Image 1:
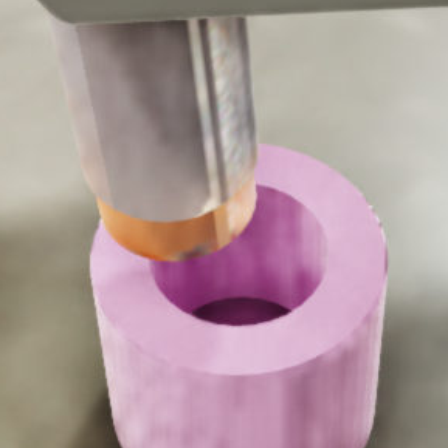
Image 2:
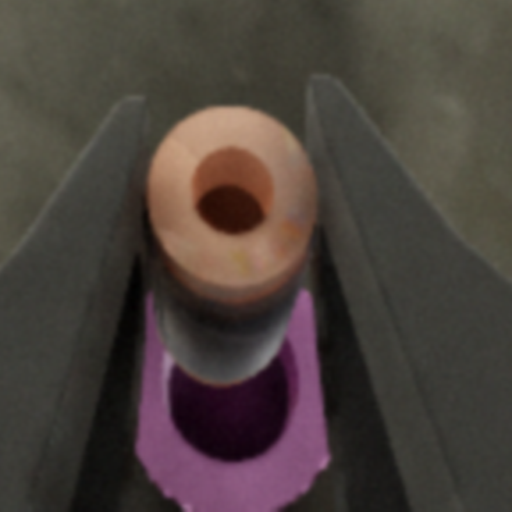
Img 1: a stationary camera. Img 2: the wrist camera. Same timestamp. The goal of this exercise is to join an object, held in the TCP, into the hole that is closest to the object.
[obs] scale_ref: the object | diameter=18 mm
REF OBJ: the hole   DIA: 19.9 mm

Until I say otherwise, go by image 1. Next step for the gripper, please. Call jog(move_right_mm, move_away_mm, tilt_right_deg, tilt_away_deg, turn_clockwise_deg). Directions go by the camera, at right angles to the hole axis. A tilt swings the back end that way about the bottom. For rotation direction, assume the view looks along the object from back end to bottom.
jog(6.1, 1.6, 3, -1, 0)
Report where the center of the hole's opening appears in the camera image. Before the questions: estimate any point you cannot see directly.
(237, 251)
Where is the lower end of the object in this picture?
(178, 202)
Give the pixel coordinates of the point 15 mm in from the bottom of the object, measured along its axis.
(162, 103)
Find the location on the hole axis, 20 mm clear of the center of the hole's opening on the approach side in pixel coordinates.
(234, 131)
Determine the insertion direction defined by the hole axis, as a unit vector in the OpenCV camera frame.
[0.06, 0.64, 0.76]
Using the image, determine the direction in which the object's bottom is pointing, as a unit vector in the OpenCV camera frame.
[0.11, 0.65, 0.75]
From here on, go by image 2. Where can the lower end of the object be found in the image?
(219, 317)
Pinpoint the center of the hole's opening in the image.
(230, 377)
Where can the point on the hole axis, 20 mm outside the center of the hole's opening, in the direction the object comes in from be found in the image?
(232, 361)
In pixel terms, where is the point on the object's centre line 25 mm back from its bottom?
(223, 273)
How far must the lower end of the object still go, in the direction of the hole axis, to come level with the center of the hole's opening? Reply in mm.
11.2 mm
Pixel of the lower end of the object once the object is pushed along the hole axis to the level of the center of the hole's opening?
(219, 328)
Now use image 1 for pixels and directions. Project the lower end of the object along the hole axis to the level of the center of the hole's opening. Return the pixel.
(183, 266)
